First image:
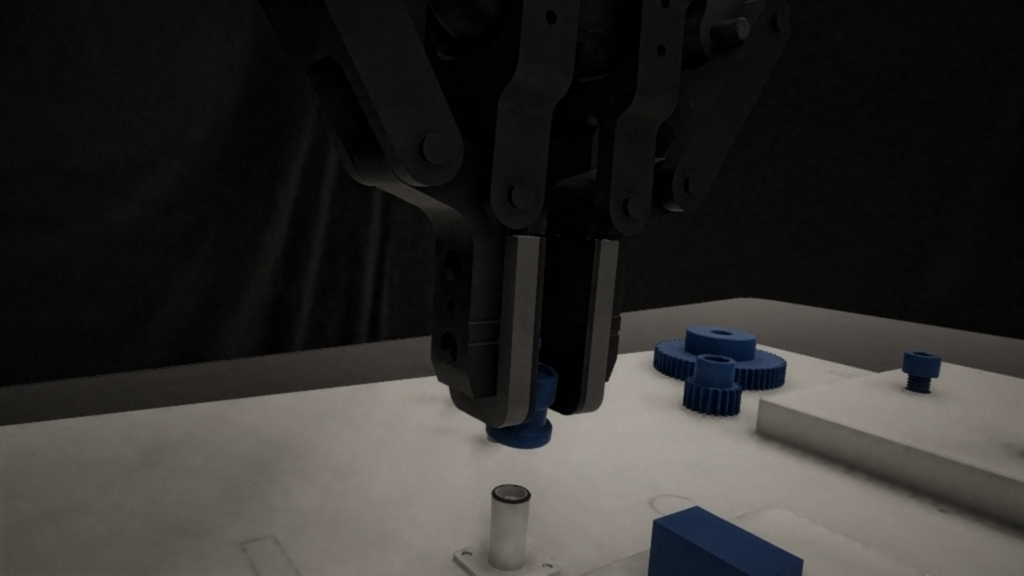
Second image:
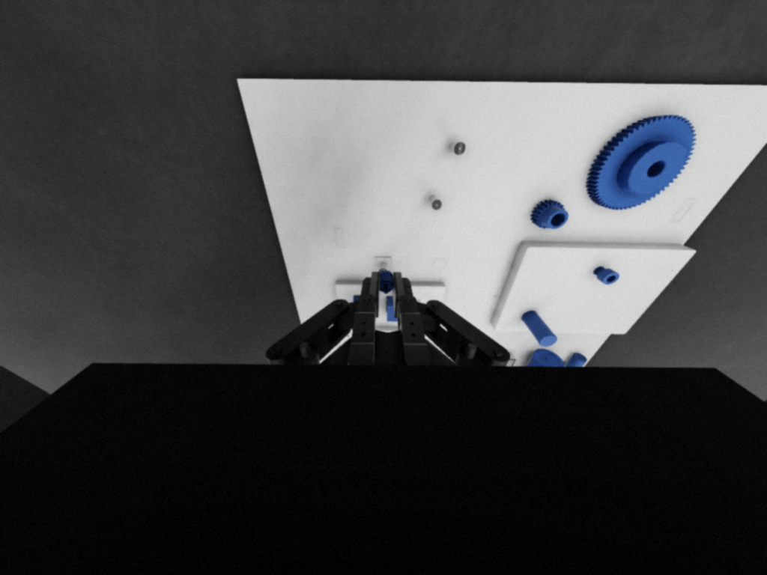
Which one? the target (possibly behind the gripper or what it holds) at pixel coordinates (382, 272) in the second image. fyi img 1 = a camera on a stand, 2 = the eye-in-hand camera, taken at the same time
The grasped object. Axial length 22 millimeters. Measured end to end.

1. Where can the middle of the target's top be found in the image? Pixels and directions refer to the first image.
(511, 492)

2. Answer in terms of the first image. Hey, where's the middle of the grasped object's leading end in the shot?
(517, 434)

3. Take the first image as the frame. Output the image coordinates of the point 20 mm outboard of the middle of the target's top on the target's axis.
(517, 401)

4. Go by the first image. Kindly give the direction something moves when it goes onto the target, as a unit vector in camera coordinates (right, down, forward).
[-0.07, 0.99, 0.13]

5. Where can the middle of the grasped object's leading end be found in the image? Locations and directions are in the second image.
(385, 276)

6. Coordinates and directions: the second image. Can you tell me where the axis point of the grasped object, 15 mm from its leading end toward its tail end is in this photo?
(385, 287)

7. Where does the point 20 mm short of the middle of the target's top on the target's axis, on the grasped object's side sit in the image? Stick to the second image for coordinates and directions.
(382, 284)

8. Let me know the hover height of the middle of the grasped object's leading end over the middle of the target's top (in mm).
11.3

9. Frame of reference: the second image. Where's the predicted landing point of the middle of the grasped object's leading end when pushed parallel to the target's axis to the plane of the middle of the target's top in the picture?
(385, 270)

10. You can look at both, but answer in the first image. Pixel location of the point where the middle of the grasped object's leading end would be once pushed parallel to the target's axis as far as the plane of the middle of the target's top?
(514, 484)

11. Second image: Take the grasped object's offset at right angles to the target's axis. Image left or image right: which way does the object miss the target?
Image right

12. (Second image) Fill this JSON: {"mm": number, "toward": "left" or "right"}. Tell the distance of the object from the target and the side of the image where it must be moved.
{"mm": 2.8, "toward": "left"}

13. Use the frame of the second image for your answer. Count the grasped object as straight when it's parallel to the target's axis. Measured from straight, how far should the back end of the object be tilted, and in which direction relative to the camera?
6°, toward the camera

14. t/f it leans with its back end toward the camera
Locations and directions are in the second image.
false

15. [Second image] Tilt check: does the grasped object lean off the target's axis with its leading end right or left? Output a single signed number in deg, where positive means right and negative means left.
-1

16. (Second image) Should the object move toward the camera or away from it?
away
